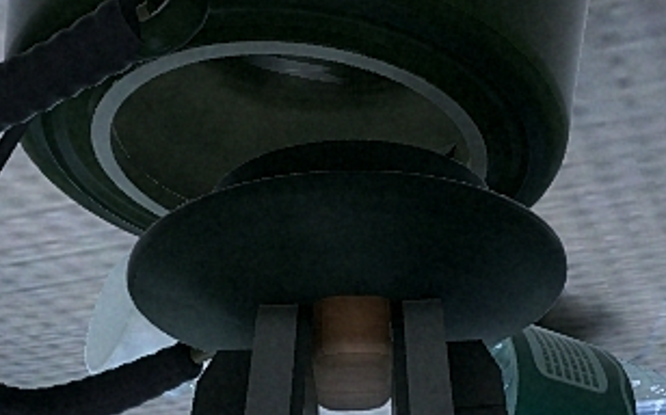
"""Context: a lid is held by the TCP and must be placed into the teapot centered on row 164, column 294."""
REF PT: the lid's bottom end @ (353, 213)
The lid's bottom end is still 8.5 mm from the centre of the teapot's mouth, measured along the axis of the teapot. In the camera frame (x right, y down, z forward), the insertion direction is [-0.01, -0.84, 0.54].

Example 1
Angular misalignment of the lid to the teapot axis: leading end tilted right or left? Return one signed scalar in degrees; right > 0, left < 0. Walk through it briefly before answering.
Leading end at (353, 213)
20 mm back along its center line: (353, 340)
If it were straight, that would be at (344, 340)
The difference has a component of 9.2 px right
At about 7.28 px/mm, that's 9.2 / 7.28 = 1.3 mm
Its rear end leans asin(1.3 / 20) = 4° that way, so its leading end points left
=> -4

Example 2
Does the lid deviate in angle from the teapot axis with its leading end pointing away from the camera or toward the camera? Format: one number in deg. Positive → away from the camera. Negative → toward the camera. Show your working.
If it were straight, the lid would be seen about 61° from end-on
It's seen about 62° from end-on
Its rear end leans 62 - 61 = 1° away from the camera, so its leading end points toward the camera
=> -1
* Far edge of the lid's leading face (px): (344, 274)
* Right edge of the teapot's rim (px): (469, 179)
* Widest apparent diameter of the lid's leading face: 287 px
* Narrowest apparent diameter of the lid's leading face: 136 px
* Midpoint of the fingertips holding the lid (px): (353, 388)
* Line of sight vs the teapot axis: 58 degrees
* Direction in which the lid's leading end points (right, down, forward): [-0.07, -0.85, 0.52]
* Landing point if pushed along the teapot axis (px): (356, 165)
